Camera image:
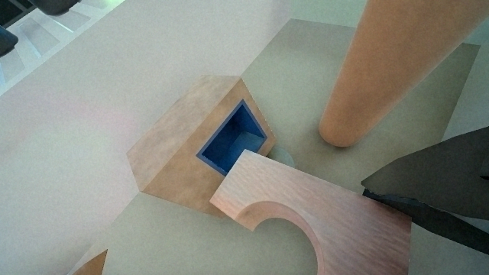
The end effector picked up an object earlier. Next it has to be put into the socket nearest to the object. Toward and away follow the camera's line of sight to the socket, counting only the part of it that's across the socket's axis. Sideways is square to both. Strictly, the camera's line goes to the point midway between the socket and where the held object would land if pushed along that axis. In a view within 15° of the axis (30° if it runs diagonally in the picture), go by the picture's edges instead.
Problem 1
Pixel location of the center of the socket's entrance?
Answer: (238, 145)
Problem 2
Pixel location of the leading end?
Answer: (238, 184)
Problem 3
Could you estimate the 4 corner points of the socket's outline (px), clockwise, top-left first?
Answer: (242, 104), (264, 138), (235, 179), (201, 154)
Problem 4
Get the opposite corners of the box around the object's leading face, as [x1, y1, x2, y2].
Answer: [208, 148, 257, 216]
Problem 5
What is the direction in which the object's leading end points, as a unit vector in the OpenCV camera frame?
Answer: [-0.80, -0.27, 0.54]
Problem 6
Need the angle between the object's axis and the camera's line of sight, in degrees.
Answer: 62°
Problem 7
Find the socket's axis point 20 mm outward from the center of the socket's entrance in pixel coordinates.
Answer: (266, 159)
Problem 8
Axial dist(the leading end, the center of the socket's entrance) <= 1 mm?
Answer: no
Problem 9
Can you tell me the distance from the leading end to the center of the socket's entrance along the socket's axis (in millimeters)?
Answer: 7.6 mm
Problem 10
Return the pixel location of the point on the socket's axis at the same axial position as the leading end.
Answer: (248, 149)
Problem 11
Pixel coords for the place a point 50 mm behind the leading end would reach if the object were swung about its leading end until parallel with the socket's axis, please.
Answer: (341, 266)
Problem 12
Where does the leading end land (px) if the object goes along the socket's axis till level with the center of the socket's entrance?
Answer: (229, 177)
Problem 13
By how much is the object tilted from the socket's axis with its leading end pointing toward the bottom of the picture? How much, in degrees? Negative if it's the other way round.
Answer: 7
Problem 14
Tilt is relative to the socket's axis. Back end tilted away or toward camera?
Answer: away
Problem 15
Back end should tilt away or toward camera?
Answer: toward
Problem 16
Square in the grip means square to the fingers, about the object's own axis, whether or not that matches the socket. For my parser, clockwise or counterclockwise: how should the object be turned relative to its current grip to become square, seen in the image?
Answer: counterclockwise
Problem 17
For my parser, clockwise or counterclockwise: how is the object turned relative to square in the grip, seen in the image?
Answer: clockwise
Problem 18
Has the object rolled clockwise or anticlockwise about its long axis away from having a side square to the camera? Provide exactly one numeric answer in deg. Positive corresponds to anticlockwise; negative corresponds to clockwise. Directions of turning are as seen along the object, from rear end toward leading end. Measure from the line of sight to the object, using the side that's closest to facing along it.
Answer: -10
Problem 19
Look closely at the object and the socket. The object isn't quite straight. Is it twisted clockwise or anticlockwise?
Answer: clockwise
